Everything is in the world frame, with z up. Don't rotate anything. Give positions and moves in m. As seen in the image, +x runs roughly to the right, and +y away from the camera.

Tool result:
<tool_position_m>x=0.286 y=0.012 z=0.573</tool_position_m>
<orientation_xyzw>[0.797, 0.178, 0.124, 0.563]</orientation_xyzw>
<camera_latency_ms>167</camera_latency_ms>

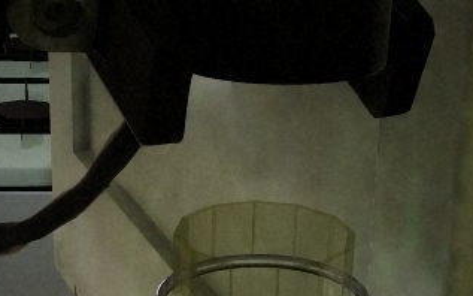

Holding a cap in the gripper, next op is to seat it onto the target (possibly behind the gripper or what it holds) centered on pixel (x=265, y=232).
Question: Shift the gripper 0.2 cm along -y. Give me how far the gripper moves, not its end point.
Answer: x=0.000 y=-0.002 z=0.000
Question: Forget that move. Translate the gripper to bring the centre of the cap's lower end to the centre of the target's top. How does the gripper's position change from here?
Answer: x=-0.002 y=-0.006 z=-0.030
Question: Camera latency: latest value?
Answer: 167 ms
